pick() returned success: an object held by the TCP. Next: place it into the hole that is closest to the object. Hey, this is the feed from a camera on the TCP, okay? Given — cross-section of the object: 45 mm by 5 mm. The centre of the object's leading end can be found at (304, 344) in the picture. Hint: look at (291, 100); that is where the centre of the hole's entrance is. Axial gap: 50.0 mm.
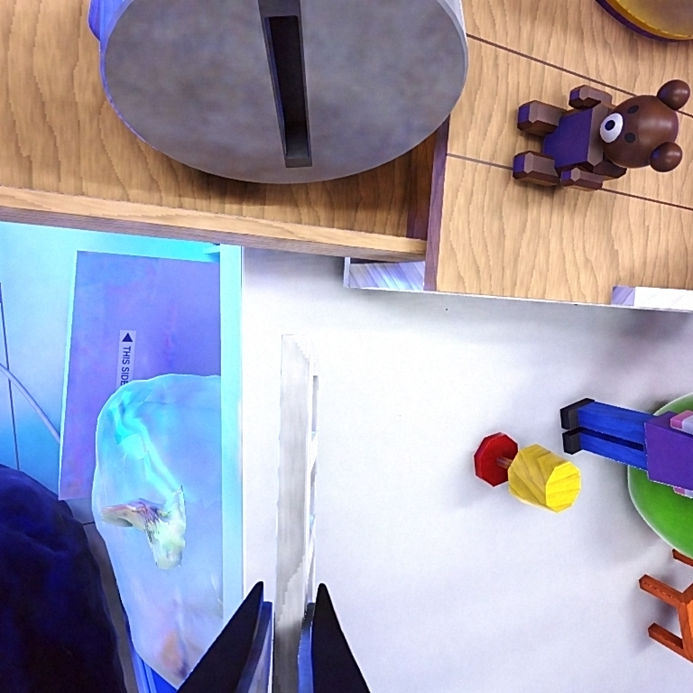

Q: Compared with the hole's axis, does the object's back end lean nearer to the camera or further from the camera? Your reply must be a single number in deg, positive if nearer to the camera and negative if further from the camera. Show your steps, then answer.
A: If it were straight, the object would be seen about 79° from end-on
It's seen about 85° from end-on
Its back end leans 85 - 79 = 6° further from the camera, so its leading end points nearer to the camera
=> -6
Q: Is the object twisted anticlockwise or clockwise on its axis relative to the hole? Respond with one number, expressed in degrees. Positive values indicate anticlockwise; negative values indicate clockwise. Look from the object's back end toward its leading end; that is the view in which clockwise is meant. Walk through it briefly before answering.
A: Across its leading end, its midline runs from (292, 344) to (315, 344)
Matched to the hole, that would run from (292, 344) to (315, 345)
So it's rolled about 1° anticlockwise
=> 1
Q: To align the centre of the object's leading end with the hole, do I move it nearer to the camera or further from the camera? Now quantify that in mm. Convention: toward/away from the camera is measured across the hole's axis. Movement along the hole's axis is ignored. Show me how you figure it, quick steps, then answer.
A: Leading end at (304, 344), hole at (291, 100)
Gap along the axis ≈ 50.0 mm
Pushed straight in, it lands at (289, 131)
Its miss has a component of 30.1 px further from the camera
Scale that way ≈ 2.74 px/mm
Offset = 30.1 / 2.74 = 11.0 mm
=> Nearer, 11.0 mm
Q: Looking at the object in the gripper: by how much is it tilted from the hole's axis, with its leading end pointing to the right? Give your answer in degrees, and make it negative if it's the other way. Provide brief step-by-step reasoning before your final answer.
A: Leading end at (304, 344)
50 mm back along its center line: (298, 587)
If it were straight, that would be at (321, 595)
The difference has a component of 23.1 px to the left
At about 5.02 px/mm, that's 23.1 / 5.02 = 4.6 mm
Its back end leans asin(4.6 / 50) = 5° that way, so its leading end points to the right
=> 5
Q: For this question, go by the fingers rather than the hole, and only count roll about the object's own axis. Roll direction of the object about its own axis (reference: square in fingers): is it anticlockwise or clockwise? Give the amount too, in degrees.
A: Clockwise, 1°
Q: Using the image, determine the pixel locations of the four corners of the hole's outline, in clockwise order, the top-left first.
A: (263, 17), (297, 15), (309, 157), (286, 158)
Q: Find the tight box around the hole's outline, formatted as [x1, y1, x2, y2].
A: [263, 15, 309, 158]
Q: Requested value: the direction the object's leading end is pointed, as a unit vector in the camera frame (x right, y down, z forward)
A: [0.02, -1.00, 0.08]
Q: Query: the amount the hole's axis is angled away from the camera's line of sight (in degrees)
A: 55°
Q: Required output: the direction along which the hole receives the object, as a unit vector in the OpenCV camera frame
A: [-0.08, -0.98, 0.19]
